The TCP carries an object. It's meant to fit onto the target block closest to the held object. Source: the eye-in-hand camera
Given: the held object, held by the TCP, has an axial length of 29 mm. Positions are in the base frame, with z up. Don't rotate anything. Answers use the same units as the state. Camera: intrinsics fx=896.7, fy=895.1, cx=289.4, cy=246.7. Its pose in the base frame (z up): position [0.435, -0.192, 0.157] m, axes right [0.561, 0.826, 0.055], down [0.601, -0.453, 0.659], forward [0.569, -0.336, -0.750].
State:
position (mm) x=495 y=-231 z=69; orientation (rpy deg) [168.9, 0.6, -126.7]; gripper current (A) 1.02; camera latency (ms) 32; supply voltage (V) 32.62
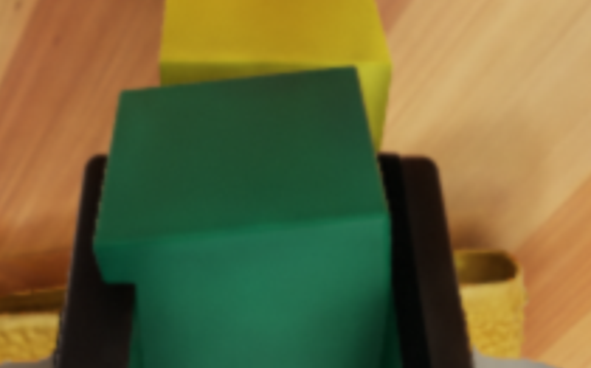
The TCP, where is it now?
x=495 y=-231 z=69
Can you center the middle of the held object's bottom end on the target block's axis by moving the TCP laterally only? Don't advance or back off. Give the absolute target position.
x=497 y=-229 z=69
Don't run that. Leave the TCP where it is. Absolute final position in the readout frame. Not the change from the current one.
x=495 y=-231 z=69
